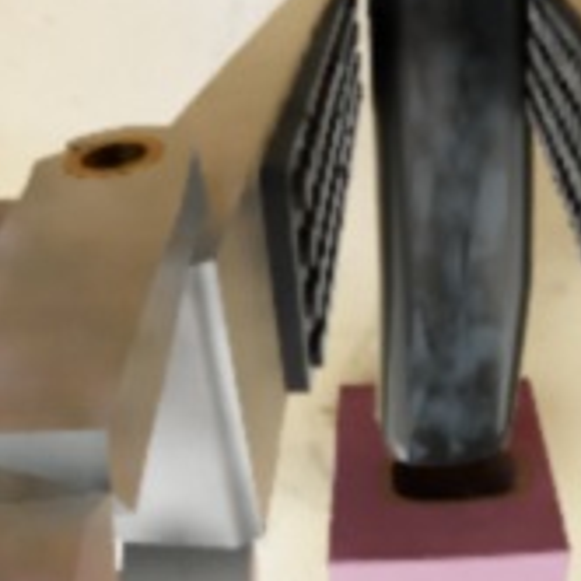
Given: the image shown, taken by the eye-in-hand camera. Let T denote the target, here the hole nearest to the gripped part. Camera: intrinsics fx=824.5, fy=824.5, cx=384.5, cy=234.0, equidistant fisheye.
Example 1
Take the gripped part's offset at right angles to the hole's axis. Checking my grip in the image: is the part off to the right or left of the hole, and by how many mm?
Left, 2.2 mm
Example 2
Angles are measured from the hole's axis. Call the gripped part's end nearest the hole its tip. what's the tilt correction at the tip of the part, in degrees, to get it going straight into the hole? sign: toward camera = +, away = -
+2°
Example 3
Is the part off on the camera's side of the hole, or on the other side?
the camera's side
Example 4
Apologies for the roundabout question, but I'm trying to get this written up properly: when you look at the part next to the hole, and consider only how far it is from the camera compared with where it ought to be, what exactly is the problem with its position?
It's too close to the camera
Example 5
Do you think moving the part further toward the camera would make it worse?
Yes
